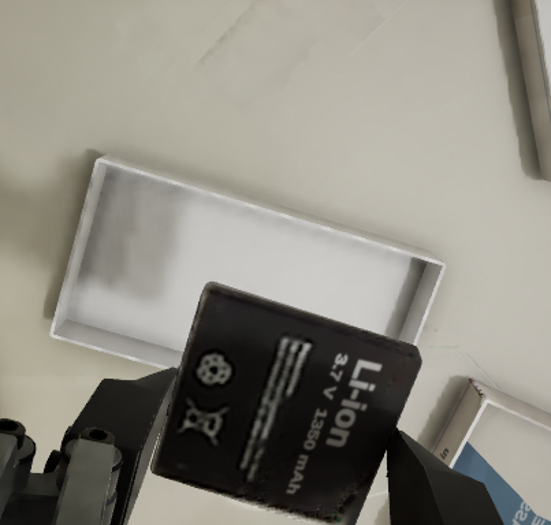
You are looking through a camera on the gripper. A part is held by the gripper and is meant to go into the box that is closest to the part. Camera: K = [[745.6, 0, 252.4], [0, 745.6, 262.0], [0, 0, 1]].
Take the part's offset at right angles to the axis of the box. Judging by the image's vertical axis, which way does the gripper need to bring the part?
Down
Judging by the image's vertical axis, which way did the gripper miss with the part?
Up
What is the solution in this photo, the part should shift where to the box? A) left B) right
A
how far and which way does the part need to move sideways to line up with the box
11 mm left
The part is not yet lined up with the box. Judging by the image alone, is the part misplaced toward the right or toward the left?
Toward the right
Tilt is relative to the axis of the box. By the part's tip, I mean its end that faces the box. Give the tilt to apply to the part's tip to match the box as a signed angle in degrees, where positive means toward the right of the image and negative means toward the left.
-5°
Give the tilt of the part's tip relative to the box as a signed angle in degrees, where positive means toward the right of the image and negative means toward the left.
+5°
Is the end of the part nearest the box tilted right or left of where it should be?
right
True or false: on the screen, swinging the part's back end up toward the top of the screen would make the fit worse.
False
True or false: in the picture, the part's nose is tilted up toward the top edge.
True
